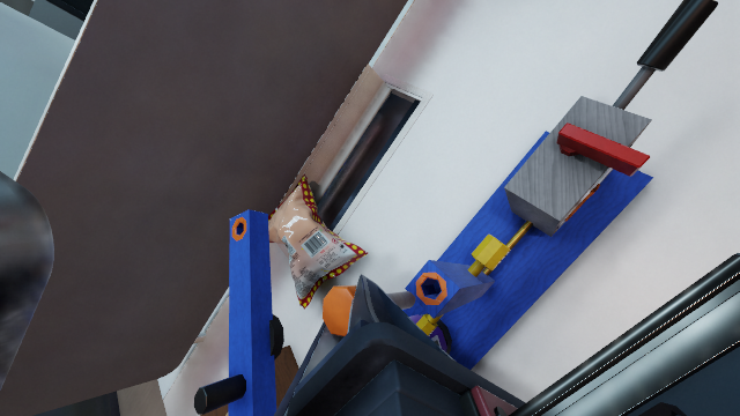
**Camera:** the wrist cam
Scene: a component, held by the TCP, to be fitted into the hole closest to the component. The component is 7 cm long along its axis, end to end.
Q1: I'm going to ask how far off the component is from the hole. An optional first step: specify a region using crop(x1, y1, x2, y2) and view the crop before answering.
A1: crop(360, 240, 480, 360)
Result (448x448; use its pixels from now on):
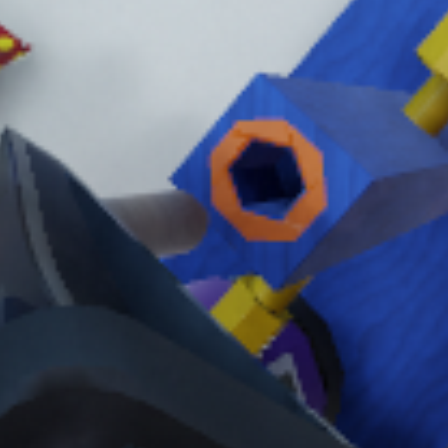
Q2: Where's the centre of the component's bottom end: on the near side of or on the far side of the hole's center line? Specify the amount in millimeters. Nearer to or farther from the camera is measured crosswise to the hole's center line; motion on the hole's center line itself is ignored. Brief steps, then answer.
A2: Leading end at [192, 218], hole at [265, 179]
Gap along the axis ≈ 6.0 mm
Pushed straight in, it lands at [204, 216]
Its miss has a component of 67.8 px to the far side
Scale that way ≈ 5.41 px/mm
Offset = 67.8 / 5.41 = 12.5 mm
Answer: Far side, 12.5 mm
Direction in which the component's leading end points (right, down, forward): [0.57, 0.20, 0.79]
